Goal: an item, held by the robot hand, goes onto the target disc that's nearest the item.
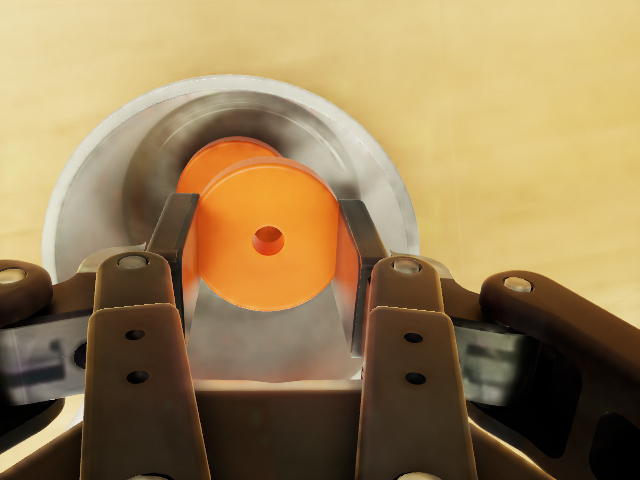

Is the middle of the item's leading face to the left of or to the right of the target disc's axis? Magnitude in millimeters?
Right, 9 mm
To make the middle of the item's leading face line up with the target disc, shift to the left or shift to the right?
Left
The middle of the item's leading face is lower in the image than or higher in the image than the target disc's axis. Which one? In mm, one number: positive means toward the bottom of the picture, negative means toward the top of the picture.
-2
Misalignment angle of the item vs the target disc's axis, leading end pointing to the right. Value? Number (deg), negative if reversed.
0
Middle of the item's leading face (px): (268, 228)
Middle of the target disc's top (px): (237, 202)
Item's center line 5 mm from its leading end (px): (268, 234)
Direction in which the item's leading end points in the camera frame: [-0.08, -0.31, 0.95]
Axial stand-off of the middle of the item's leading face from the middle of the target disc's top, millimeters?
Unclear from nearly end-on: probably 28 to 48 mm. A side view would help.
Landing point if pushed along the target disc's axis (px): (268, 196)
